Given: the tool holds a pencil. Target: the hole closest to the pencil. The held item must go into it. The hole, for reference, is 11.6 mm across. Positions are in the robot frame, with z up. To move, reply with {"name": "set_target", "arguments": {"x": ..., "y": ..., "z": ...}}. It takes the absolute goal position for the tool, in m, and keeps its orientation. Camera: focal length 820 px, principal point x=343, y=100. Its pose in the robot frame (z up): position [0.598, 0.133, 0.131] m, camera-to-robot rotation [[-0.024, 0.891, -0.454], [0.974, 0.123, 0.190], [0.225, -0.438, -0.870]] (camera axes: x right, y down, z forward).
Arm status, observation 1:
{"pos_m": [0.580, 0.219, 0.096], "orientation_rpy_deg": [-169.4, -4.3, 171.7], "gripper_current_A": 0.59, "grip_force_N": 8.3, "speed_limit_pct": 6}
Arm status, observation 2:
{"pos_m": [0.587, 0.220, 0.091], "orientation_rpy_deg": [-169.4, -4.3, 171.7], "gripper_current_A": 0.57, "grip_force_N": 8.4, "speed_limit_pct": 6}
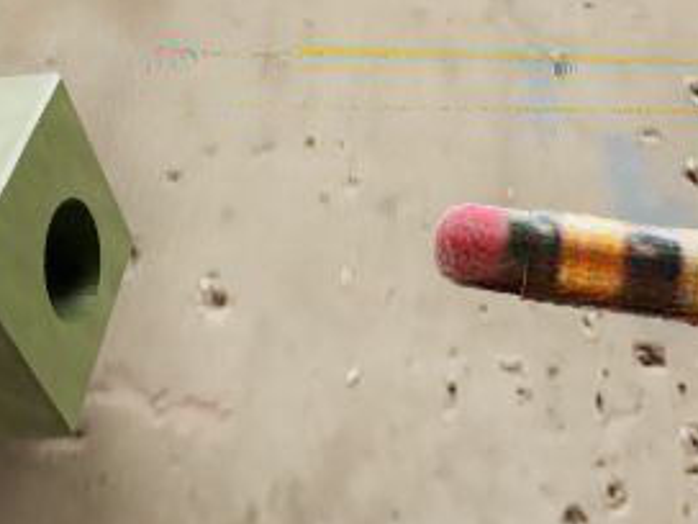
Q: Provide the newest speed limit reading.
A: 6%
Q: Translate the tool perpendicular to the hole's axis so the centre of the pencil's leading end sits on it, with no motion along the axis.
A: {"name": "set_target", "arguments": {"x": 0.587, "y": 0.220, "z": 0.091}}
